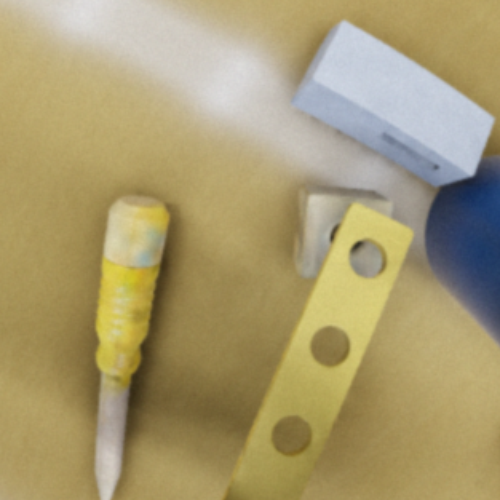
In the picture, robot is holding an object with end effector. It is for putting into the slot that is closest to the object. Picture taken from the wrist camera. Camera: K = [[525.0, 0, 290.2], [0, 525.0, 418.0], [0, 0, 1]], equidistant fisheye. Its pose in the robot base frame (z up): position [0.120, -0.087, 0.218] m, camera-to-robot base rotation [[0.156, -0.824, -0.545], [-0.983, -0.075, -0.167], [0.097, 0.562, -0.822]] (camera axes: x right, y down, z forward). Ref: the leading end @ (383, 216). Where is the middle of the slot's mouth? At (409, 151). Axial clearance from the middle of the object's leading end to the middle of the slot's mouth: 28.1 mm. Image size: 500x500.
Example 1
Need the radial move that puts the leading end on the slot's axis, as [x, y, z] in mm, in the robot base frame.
[-2.8, -0.9, -5.6]
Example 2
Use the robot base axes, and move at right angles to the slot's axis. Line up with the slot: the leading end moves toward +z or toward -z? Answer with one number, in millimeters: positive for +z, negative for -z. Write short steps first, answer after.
Move to the right ≈ -0.5 mm, along [-0.18, -0.93, 0.32]
Move away from the viewer ≈ 6.3 mm, along [-0.46, -0.21, -0.86]
z: -0.5 × 0.32 + 6.3 × -0.86 = -5.6 mm
Answer: -5.6
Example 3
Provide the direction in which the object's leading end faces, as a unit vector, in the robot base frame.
[0.86, -0.31, -0.40]
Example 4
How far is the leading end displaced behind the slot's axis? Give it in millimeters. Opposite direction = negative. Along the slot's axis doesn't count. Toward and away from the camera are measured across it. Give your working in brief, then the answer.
Leading end at (383, 216), slot at (409, 151)
Gap along the axis ≈ 28.1 mm
Pushed straight in, it lands at (413, 145)
Its miss has a component of 7.9 px toward the viewer
Scale that way ≈ 1.25 px/mm
Offset = 7.9 / 1.25 = 6.3 mm
Answer: -6.3
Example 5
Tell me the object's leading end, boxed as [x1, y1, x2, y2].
[351, 198, 415, 233]
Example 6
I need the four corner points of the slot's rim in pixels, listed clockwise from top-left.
(376, 136), (384, 132), (441, 167), (432, 170)
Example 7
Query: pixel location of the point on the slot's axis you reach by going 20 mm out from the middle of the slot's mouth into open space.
(388, 200)
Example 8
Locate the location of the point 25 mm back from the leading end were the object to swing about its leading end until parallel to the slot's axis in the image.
(354, 285)
